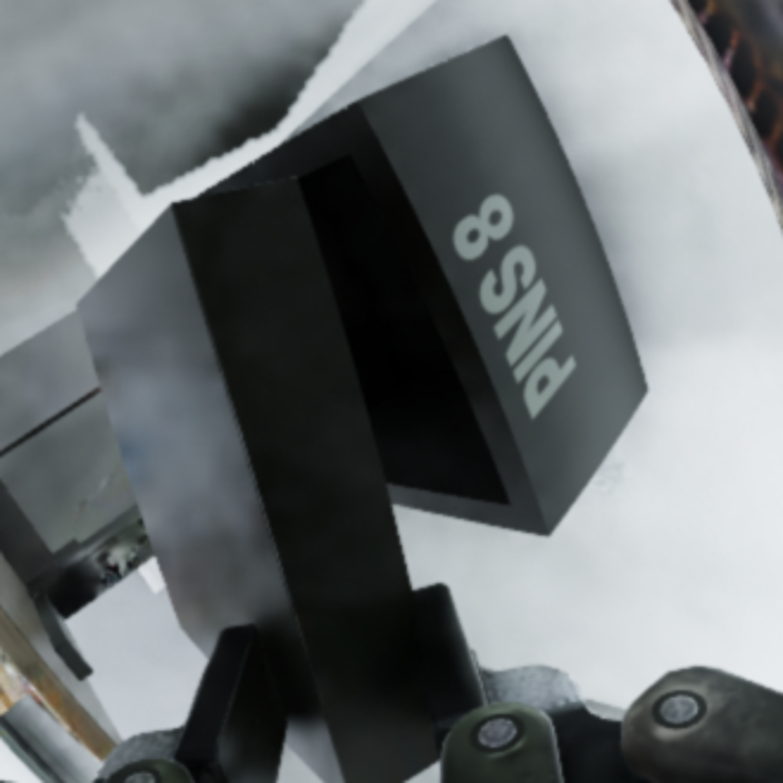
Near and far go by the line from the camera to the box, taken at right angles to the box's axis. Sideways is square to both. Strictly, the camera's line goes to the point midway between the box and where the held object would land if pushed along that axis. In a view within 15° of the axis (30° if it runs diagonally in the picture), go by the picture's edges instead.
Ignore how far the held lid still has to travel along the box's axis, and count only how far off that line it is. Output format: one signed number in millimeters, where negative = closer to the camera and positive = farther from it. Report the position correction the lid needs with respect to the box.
7
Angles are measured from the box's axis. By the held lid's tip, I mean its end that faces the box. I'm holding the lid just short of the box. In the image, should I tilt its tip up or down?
Up
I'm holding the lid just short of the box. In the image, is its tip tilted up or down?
Down
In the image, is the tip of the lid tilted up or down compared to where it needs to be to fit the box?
down
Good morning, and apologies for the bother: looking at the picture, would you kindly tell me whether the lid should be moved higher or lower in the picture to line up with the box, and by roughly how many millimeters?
Higher, by 11 mm
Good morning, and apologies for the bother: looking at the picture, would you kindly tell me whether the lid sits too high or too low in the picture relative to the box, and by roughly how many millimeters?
Too low, by 11 mm
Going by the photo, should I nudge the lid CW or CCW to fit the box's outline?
Nudge it 3° CW.
